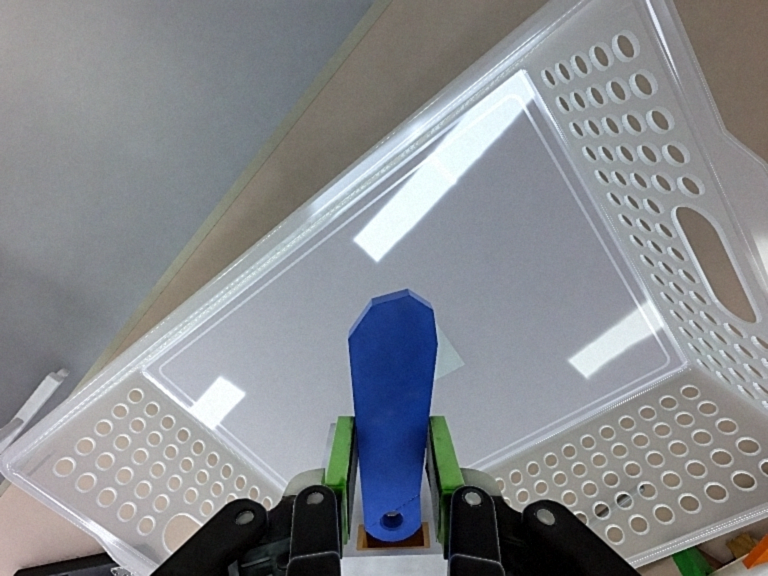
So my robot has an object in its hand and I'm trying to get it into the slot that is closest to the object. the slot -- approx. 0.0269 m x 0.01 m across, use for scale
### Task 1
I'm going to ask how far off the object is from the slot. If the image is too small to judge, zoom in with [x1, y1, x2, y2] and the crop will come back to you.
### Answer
[270, 366, 480, 576]
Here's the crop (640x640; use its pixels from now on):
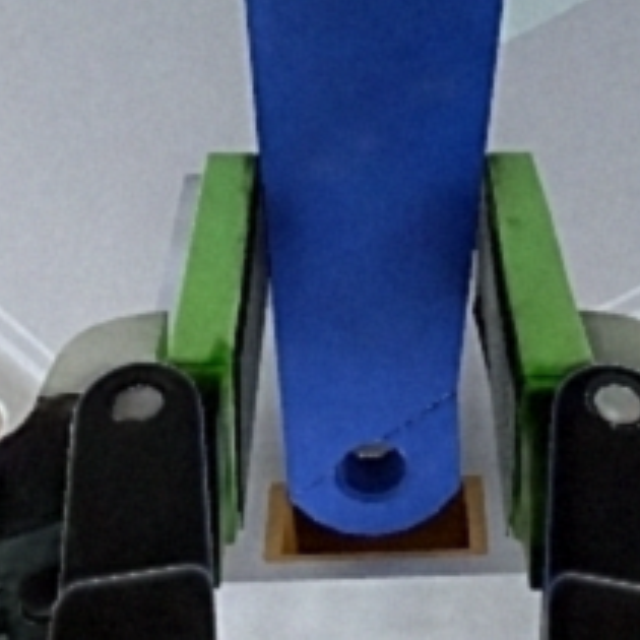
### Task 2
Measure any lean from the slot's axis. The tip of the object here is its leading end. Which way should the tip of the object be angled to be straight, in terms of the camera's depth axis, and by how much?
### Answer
Away from the camera, 3°
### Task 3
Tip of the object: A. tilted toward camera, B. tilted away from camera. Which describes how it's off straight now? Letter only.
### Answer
A
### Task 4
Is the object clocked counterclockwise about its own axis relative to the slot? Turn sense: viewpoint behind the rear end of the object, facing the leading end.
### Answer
Yes
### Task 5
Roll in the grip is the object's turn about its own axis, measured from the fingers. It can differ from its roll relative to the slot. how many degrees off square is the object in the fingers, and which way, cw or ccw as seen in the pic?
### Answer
2° ccw
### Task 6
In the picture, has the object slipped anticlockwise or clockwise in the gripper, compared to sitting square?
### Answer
anticlockwise
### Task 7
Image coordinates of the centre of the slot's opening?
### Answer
(375, 517)
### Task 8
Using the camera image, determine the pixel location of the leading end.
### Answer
(372, 512)
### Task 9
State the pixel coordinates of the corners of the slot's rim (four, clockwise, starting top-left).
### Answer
(286, 488), (465, 481), (470, 549), (281, 555)
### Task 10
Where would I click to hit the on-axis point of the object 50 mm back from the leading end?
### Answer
(372, 230)
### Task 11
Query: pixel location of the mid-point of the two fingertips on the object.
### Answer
(370, 213)
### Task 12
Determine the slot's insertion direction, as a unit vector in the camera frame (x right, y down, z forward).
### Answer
[0.09, 0.92, 0.38]
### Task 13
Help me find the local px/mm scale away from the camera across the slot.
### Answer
6.7
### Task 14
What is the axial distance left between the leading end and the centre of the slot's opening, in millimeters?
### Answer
2 mm
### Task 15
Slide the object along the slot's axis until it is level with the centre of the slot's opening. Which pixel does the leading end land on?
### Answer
(373, 520)
